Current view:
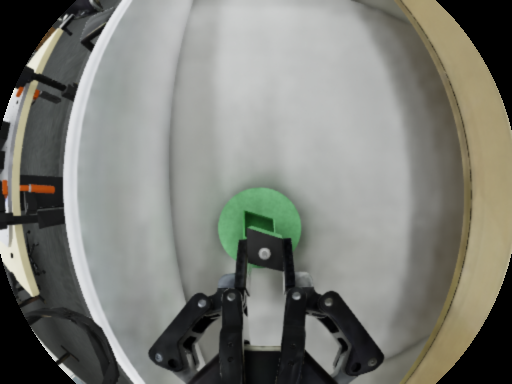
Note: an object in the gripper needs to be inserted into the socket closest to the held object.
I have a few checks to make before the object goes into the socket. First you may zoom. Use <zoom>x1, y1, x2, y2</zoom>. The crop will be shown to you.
<zoom>220, 190, 330, 300</zoom>
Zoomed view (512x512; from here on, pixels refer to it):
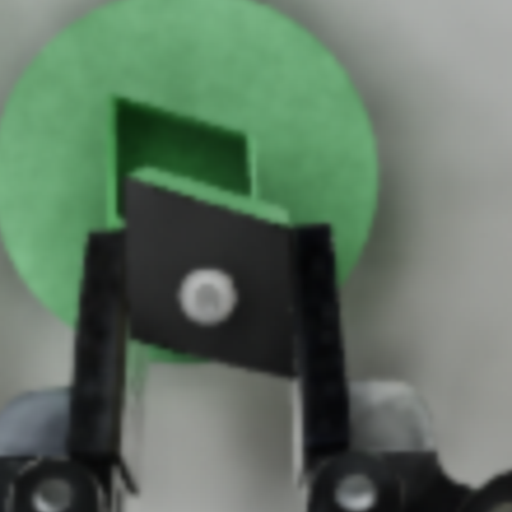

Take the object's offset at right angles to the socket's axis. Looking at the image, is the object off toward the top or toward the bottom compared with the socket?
It's off toward the bottom of the image.

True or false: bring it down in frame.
False

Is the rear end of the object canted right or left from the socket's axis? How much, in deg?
left, 4.2 degrees

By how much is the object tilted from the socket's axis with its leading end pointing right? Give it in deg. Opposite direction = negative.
4.2

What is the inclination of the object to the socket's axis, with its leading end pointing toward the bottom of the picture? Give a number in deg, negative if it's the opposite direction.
7.6

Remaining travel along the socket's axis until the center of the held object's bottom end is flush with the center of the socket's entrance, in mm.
Can't tell exactly from nearly end-on: about 5 to 21 mm. A side view would help.
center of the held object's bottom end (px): (218, 253)
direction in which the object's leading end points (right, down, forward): [0.10, 0.12, 0.99]
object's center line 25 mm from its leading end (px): (211, 282)
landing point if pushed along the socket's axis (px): (217, 238)
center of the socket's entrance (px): (184, 186)
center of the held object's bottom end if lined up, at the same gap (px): (184, 198)
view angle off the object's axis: 9.7 degrees
